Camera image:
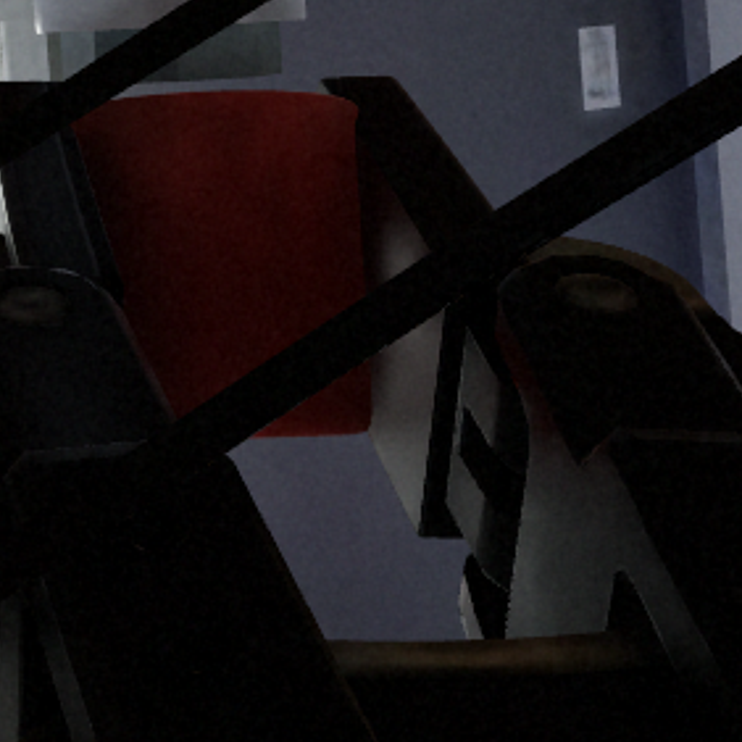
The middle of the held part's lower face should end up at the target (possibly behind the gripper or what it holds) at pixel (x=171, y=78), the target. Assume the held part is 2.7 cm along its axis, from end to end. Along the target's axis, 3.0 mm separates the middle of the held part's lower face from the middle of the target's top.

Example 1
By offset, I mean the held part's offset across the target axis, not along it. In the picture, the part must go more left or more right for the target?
More left

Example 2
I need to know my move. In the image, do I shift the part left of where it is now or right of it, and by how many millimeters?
Left of it, 2.0 mm

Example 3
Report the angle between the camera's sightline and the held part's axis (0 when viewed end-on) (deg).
82 deg

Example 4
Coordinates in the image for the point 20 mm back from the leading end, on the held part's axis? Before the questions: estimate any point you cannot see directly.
[211, 355]

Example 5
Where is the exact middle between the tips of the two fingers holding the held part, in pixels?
[182, 185]

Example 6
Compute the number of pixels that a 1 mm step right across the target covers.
11.6

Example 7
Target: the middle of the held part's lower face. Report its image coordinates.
[197, 115]

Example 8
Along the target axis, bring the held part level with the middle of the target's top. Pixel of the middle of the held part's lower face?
[195, 80]

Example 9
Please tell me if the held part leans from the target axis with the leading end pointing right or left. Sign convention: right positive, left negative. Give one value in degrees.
0

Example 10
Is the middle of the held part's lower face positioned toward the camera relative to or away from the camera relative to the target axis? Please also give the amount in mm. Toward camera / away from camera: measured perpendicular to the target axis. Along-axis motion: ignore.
Hard to tell from this view: probably between 29.0 mm toward and 0.0 mm. A closer look or another angle would help.

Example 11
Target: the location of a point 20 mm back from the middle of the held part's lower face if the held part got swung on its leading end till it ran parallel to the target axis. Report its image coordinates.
[209, 351]

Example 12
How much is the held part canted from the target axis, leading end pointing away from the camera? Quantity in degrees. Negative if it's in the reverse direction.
11

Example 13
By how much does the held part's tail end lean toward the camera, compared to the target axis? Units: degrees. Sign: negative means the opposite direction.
11

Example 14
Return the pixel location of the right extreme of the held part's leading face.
[358, 107]
